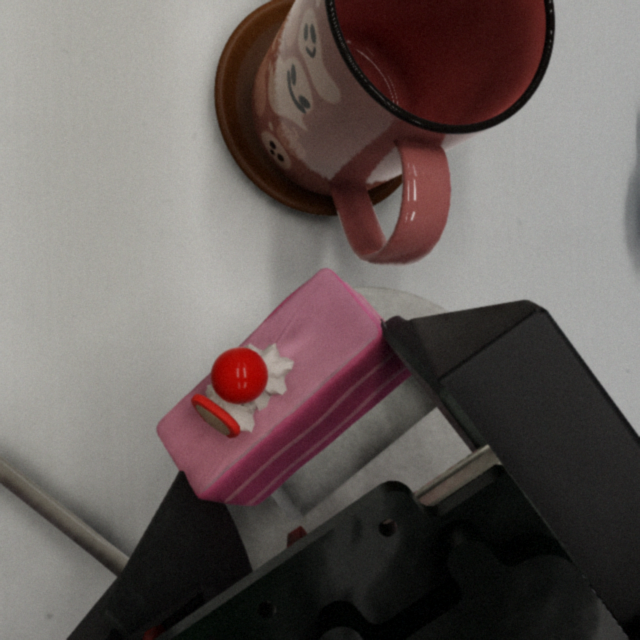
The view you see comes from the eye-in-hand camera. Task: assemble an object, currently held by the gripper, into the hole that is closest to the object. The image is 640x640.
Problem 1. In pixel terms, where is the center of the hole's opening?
(343,432)

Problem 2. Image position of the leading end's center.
(309,405)

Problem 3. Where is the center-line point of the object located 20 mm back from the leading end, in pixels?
(281,395)

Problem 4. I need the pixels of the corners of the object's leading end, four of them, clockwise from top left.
(210,443), (365,299), (423,364), (256,514)

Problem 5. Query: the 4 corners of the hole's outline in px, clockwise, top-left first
(249,463), (389,341), (444,399), (294,530)

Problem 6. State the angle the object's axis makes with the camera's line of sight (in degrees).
25

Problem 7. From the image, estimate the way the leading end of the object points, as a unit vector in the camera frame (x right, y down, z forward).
[0.38, 0.25, 0.89]

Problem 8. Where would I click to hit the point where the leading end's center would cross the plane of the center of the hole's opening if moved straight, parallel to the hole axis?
(348,438)

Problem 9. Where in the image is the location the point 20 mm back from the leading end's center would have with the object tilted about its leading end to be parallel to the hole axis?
(285,384)

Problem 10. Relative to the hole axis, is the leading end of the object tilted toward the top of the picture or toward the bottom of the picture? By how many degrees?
9° up

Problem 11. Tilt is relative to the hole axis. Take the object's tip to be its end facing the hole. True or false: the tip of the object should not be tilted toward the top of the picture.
True

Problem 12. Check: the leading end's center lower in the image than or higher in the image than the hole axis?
lower

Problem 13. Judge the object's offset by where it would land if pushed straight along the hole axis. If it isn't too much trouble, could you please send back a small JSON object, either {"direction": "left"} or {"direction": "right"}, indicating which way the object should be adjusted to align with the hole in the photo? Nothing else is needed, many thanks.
{"direction": "left"}

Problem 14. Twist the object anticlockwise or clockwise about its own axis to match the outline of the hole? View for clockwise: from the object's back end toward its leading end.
anticlockwise

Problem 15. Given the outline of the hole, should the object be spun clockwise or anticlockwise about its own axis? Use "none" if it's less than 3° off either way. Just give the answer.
none

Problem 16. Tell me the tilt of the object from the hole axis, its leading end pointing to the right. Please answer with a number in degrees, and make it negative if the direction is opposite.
4

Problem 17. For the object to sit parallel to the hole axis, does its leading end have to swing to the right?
no
